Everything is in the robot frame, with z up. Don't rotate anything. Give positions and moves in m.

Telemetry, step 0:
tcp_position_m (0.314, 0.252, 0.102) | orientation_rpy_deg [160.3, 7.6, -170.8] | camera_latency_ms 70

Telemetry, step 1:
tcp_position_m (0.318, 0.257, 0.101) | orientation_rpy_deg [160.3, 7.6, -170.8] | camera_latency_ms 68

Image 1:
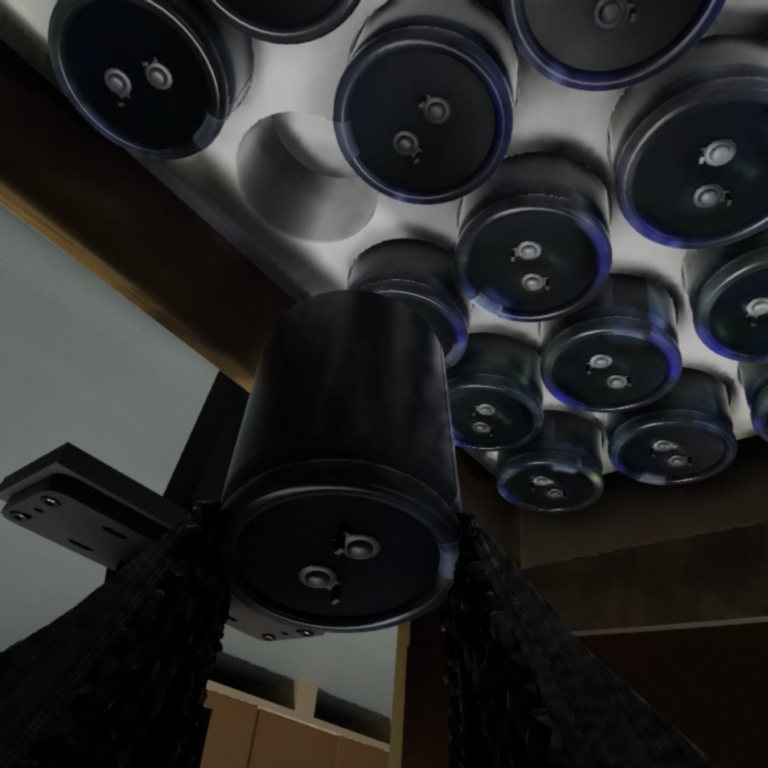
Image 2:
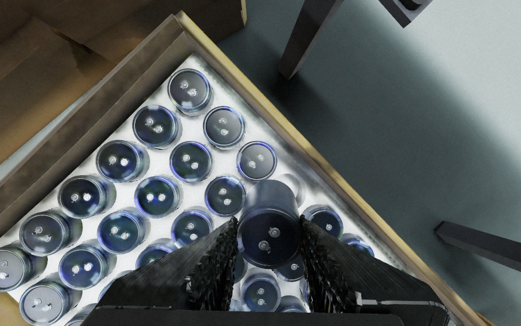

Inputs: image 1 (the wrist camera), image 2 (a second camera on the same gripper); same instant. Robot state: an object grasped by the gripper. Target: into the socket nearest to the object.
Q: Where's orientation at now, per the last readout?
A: [160.3, 7.6, -170.8]

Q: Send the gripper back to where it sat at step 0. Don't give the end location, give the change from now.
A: (-0.004, -0.005, 0.001)
